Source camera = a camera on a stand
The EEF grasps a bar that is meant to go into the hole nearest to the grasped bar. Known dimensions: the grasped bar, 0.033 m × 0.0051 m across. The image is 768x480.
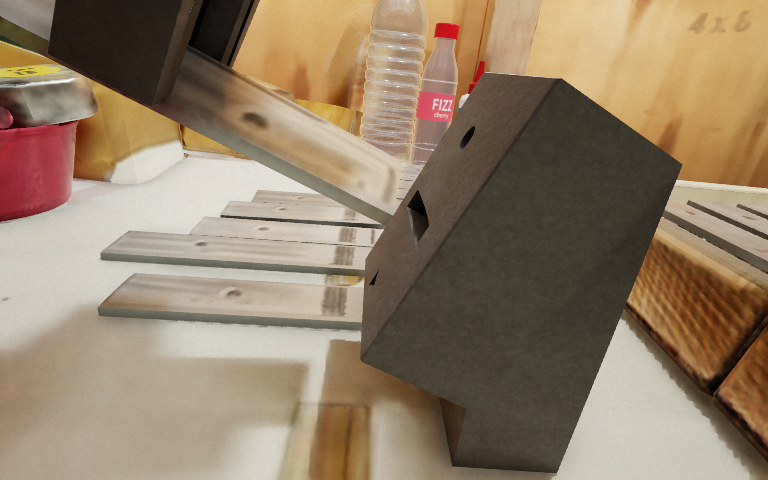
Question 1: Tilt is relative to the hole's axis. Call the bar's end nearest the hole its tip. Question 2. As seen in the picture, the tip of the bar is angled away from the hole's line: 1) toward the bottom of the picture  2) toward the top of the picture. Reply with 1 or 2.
2

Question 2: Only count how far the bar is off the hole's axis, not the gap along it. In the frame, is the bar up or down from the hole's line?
It's up from the line in the frame.

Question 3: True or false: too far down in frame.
False

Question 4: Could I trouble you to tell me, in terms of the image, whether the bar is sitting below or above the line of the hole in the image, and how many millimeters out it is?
Above, 3.2 mm

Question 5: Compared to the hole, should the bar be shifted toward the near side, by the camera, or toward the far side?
Toward the near side, 3.8 mm.

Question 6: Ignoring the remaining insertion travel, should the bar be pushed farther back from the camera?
No.

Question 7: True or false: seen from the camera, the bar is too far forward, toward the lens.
False
